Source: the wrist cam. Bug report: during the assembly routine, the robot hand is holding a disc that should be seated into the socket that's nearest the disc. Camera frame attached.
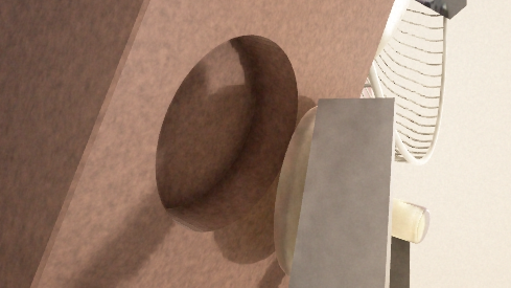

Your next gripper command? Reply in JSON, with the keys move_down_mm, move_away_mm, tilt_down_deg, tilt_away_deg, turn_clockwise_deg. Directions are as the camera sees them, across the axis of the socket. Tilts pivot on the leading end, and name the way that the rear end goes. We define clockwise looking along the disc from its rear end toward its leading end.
{"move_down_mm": -4.9, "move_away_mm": -23.6, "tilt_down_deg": 12, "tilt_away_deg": -10, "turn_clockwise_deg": 0}
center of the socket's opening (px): [236, 135]
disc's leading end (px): [307, 188]
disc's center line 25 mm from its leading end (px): [413, 208]
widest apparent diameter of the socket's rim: 207 px
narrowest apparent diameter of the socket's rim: 127 px
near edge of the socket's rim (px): [169, 104]
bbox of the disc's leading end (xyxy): [271, 102, 334, 277]
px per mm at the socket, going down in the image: 4.9
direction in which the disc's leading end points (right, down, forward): [-0.94, -0.12, 0.32]
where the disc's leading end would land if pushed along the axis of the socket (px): [283, 178]
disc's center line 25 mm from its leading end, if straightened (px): [402, 229]
